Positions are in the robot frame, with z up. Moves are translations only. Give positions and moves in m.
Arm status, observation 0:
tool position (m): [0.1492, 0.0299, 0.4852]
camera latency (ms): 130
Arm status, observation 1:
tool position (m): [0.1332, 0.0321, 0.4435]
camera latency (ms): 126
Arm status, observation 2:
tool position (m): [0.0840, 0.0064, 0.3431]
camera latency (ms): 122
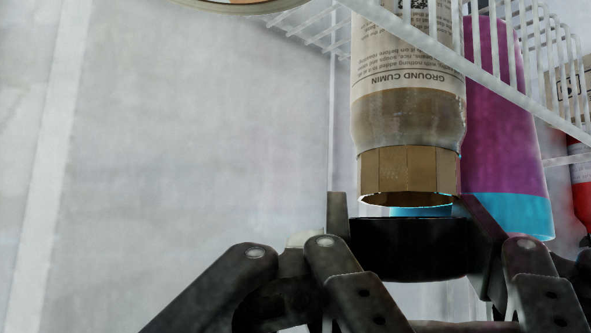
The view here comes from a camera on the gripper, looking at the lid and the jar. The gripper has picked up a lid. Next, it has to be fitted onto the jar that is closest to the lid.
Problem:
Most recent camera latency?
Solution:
122 ms
